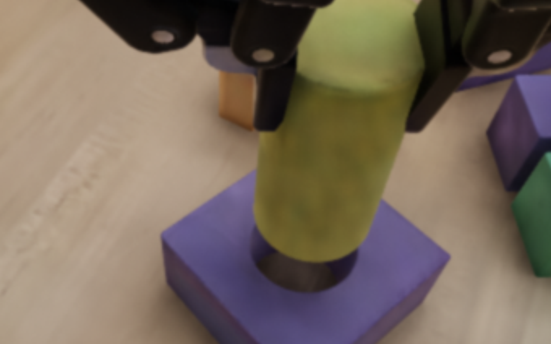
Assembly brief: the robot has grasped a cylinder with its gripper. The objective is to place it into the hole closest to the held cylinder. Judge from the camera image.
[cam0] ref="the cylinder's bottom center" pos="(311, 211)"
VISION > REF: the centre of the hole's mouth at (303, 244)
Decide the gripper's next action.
Move the cylinder 4.0 mm farther from the camera. Then guide it straight in.
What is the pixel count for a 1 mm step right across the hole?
2.8
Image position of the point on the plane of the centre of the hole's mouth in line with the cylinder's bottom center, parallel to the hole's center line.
(302, 253)
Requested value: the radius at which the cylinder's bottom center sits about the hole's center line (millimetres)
4.0 mm
